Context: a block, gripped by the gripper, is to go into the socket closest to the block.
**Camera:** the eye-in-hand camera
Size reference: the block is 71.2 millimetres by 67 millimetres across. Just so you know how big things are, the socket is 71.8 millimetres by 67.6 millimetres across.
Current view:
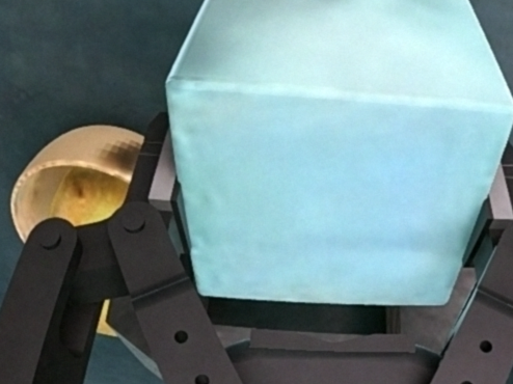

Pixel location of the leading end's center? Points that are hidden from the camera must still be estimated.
(324, 217)
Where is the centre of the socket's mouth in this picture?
(299, 242)
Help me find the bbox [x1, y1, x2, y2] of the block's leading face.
[197, 144, 447, 307]
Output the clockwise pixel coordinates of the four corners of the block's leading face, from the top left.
(229, 144), (420, 155), (447, 307), (197, 297)
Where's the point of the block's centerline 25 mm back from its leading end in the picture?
(329, 159)
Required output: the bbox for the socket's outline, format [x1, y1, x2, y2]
[186, 159, 401, 335]
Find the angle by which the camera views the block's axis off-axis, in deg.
42.6
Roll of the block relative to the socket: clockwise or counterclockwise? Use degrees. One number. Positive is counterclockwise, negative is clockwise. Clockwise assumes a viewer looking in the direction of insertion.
1.2
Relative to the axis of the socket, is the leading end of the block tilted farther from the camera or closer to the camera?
Closer
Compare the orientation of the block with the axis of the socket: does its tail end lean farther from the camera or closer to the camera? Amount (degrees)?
12.0° farther
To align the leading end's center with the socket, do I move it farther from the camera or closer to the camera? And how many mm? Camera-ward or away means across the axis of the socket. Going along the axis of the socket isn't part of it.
3 mm farther
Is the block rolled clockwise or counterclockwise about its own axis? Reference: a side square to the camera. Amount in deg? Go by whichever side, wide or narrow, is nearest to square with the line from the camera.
3.0° counterclockwise
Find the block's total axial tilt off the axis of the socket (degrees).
12.0
